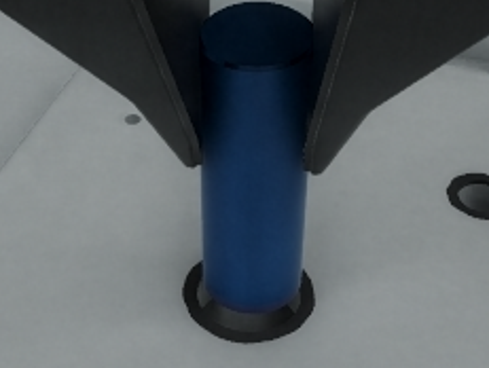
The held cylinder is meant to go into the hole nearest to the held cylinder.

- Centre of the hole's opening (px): x=248, y=293
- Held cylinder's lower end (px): x=251, y=278
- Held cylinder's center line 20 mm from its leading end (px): x=253, y=191
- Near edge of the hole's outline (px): x=247, y=332
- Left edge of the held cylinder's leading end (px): x=202, y=276
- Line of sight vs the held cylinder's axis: 42°
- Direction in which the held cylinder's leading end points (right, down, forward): [0.08, 0.73, 0.68]
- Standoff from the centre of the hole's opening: 3 mm
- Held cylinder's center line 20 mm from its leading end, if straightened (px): x=255, y=187

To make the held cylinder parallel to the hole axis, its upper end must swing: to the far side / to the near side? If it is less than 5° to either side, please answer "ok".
ok

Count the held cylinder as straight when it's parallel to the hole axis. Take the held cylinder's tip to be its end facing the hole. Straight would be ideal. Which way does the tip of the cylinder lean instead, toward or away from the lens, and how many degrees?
Away from the lens, 3°

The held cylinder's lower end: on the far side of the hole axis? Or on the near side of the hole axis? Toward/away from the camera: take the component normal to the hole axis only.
Far side

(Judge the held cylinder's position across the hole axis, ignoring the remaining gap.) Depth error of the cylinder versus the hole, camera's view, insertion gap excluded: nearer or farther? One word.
farther
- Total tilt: 3°
